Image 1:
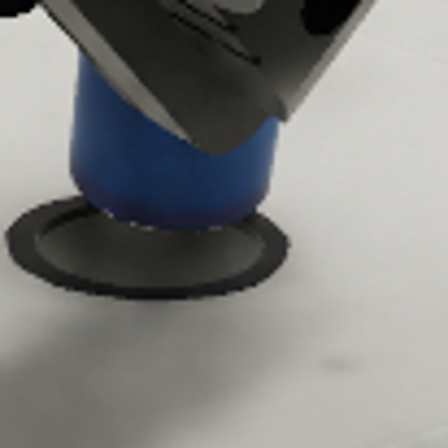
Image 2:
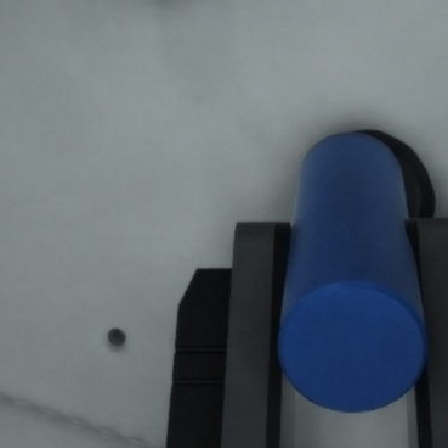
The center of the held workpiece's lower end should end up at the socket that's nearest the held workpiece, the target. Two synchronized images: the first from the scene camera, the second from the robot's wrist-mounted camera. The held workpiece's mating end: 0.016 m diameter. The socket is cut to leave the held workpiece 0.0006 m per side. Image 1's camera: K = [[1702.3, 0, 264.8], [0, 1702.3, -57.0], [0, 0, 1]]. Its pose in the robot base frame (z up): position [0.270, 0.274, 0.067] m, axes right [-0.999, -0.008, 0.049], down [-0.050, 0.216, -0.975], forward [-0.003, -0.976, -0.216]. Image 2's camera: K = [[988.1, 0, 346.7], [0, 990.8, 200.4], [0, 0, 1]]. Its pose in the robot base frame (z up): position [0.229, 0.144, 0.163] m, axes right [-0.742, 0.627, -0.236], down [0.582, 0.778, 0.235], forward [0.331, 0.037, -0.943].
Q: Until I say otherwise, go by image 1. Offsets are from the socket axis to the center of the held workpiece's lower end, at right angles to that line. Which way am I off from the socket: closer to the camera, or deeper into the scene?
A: Deeper into the scene.
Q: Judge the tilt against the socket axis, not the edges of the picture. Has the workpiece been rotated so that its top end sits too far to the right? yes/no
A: yes
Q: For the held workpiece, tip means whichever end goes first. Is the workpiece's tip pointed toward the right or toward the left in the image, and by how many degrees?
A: Toward the left, 4°
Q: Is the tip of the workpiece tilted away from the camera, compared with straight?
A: Yes
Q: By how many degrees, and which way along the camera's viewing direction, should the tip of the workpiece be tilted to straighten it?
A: 15° toward the camera
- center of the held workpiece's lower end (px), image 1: (169, 173)
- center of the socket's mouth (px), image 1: (150, 240)
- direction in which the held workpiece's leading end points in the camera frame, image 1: [-0.13, 0.88, 0.46]
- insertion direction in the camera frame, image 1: [-0.05, 0.98, 0.22]
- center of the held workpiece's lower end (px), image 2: (350, 180)
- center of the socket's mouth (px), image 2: (366, 197)
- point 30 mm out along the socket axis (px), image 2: (315, 251)
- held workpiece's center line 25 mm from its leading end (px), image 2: (350, 249)
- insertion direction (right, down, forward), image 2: [0.24, -0.24, 0.94]
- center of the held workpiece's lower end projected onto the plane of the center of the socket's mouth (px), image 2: (356, 174)
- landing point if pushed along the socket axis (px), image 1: (167, 223)
